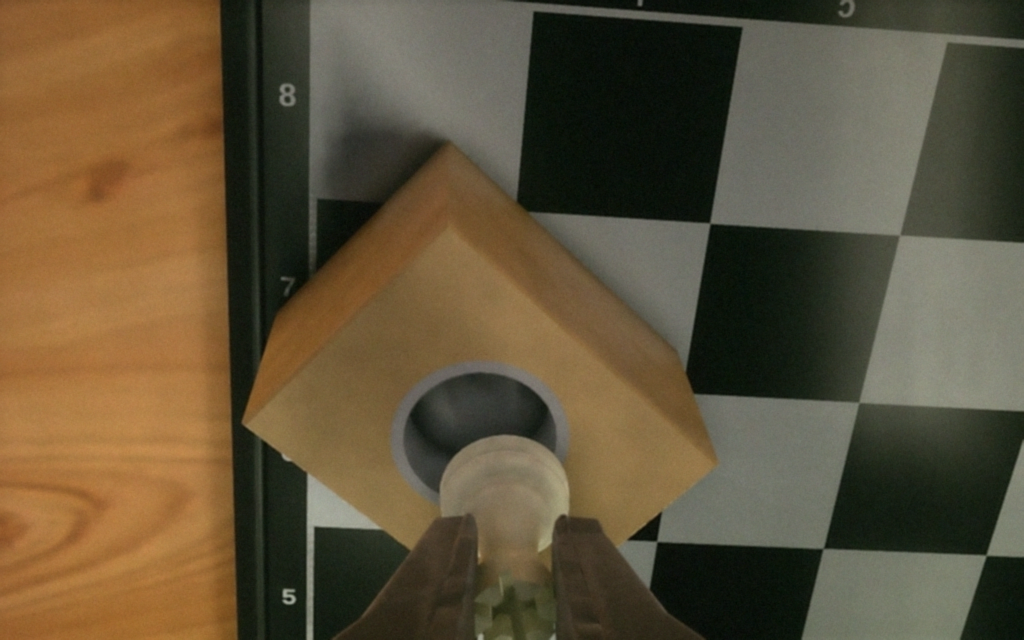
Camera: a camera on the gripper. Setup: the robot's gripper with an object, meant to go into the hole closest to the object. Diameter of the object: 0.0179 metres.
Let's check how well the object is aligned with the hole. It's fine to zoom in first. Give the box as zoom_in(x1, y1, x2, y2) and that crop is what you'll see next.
zoom_in(320, 240, 680, 600)
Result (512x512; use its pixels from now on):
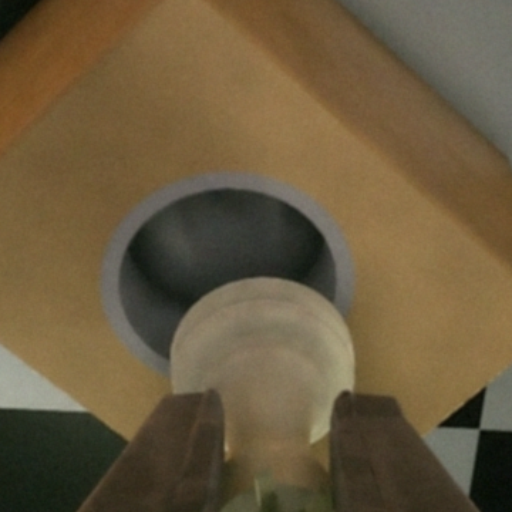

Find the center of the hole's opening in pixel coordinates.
(227, 284)

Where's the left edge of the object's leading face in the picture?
(170, 359)

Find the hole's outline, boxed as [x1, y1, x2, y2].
[119, 189, 336, 374]

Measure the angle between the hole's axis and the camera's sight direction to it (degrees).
31.7

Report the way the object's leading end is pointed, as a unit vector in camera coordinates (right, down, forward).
[-0.05, -0.43, 0.90]

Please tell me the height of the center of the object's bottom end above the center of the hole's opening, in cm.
0.2

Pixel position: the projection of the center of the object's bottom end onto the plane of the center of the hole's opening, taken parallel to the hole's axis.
(260, 339)

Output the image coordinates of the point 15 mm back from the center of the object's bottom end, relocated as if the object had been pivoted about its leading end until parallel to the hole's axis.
(267, 447)

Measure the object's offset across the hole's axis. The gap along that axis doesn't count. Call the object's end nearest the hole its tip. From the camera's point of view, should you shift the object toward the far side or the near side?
The near side

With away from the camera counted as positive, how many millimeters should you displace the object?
-7 mm
